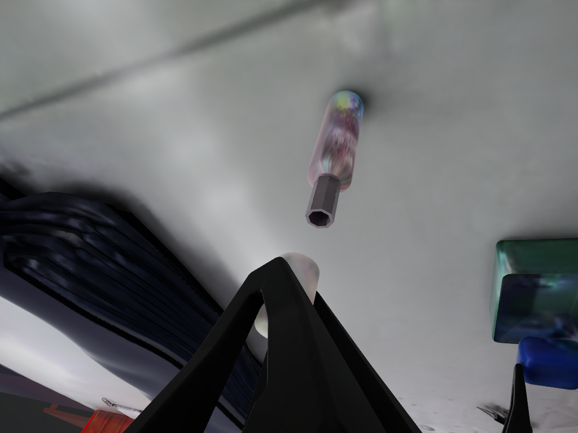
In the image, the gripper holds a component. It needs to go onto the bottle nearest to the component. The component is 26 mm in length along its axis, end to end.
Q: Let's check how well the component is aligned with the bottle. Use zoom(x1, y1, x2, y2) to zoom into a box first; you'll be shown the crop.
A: zoom(230, 150, 400, 320)
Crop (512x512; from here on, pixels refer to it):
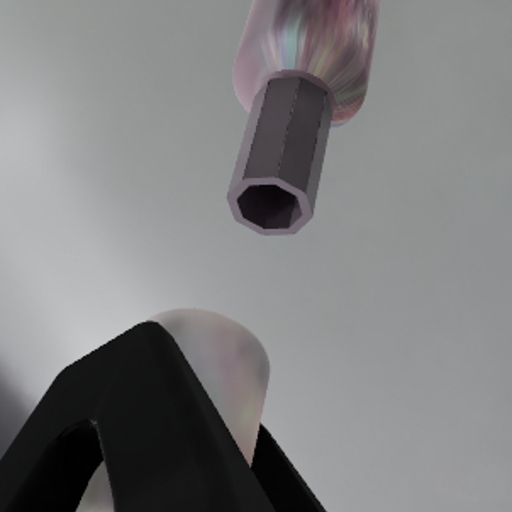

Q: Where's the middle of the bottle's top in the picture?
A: (269, 207)

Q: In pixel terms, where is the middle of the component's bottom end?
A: (203, 350)

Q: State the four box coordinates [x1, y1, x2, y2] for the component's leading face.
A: [135, 303, 272, 393]

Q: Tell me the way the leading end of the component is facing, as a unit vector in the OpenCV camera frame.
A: [0.23, -0.67, 0.71]

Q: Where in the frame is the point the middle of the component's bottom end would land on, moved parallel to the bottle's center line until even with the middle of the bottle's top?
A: (250, 168)

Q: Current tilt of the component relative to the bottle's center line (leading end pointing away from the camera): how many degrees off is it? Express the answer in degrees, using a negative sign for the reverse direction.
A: 3

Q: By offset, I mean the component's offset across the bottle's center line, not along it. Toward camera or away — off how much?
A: 6.9 mm toward the camera.

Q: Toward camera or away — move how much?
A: 6.9 mm away from the camera.
